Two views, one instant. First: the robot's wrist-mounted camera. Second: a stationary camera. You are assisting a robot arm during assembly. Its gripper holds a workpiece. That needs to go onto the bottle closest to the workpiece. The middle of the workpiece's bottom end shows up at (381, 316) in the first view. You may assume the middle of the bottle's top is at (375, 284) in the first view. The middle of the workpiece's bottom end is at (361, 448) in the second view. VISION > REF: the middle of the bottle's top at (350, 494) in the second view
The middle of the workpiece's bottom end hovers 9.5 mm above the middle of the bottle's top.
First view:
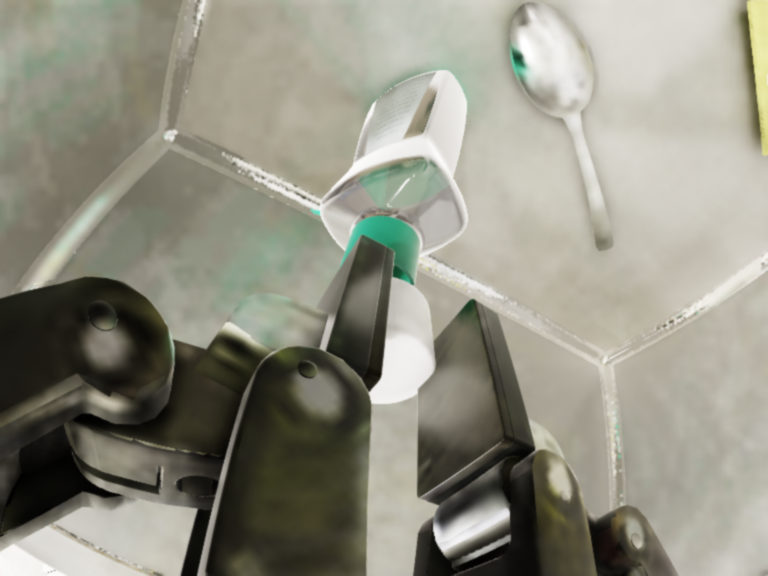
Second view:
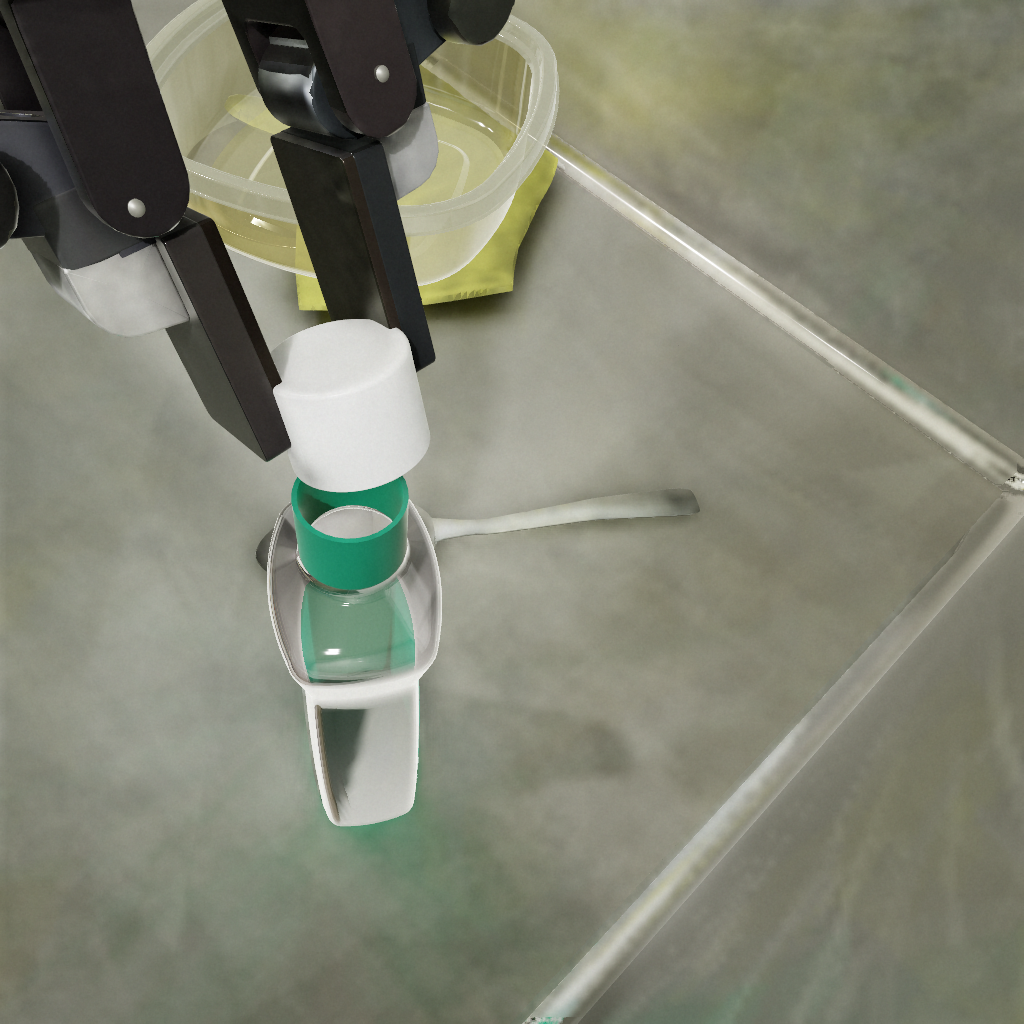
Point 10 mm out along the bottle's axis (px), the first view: (368, 315)
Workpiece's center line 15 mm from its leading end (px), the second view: (339, 371)
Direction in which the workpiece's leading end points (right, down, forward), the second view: [0.11, 0.75, 0.65]
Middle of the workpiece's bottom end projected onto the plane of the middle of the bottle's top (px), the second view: (362, 482)
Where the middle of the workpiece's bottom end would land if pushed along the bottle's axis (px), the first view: (388, 287)
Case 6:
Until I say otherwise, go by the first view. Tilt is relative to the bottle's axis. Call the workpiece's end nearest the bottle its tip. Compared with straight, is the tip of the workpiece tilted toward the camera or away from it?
The tip is tilted 18° away from the camera.
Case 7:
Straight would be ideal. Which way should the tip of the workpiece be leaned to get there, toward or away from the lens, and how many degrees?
Toward the lens, 18°
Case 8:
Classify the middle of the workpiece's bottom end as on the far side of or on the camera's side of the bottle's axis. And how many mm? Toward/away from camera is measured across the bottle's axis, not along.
0 mm
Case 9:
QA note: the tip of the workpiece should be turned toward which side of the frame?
Right
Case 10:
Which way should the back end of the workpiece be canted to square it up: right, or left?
It should be canted left.
